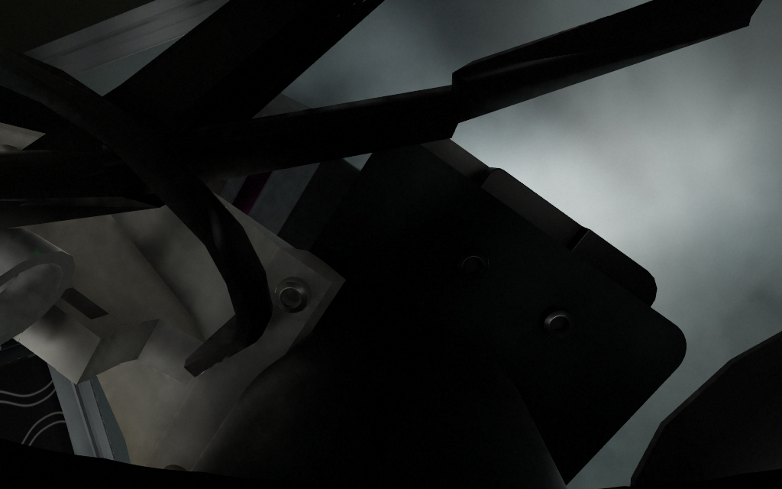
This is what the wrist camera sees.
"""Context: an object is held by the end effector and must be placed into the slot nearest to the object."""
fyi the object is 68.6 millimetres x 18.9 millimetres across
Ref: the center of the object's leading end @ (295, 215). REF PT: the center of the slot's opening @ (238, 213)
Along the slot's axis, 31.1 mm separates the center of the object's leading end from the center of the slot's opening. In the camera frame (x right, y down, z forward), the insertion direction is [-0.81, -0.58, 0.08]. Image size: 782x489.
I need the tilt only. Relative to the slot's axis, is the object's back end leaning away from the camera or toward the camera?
Toward
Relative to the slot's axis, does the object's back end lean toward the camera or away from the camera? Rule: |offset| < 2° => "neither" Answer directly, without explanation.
Toward
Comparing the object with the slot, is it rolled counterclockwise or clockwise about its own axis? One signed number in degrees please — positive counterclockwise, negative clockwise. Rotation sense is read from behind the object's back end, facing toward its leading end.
-1
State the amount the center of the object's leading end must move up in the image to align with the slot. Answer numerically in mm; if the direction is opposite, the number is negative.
-15.0
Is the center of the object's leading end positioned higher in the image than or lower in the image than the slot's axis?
Higher
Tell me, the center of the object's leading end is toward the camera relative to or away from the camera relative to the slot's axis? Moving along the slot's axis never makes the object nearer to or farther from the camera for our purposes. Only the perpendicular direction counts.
Toward
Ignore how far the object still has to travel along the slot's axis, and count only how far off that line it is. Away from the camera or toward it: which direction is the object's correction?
Away from the camera.
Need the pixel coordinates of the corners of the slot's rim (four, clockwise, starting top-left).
(260, 152), (281, 155), (219, 263), (194, 271)
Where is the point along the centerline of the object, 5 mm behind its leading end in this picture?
(303, 222)
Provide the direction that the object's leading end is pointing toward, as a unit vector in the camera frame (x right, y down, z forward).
[-0.80, -0.58, 0.15]
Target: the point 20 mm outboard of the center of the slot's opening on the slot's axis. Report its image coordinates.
(269, 236)
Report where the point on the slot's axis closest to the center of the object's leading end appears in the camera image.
(286, 248)
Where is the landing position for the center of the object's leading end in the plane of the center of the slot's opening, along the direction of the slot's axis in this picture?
(241, 176)
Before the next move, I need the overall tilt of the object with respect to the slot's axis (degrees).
4
